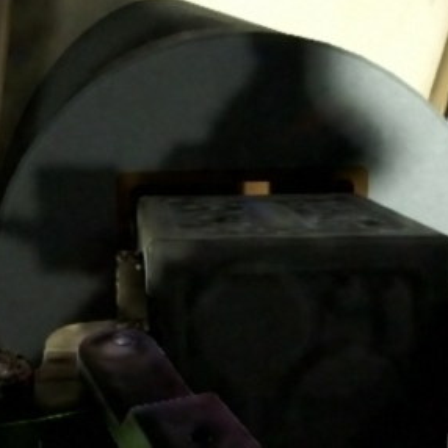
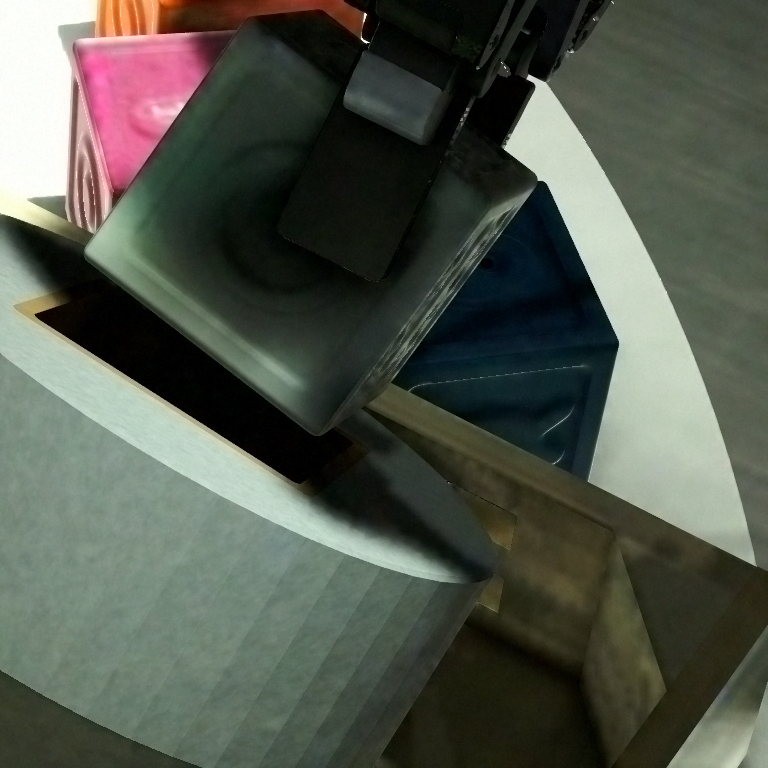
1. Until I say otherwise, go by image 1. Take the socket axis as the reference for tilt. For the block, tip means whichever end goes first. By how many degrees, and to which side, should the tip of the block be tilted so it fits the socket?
4° to the right
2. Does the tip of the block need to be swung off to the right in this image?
Yes.
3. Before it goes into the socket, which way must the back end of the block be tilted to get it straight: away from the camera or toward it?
The back end must be tilted 4° away from the camera.
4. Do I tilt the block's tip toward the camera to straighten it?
Yes.
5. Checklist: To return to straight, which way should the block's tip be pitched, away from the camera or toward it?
The tip should be pitched 4° toward the camera.
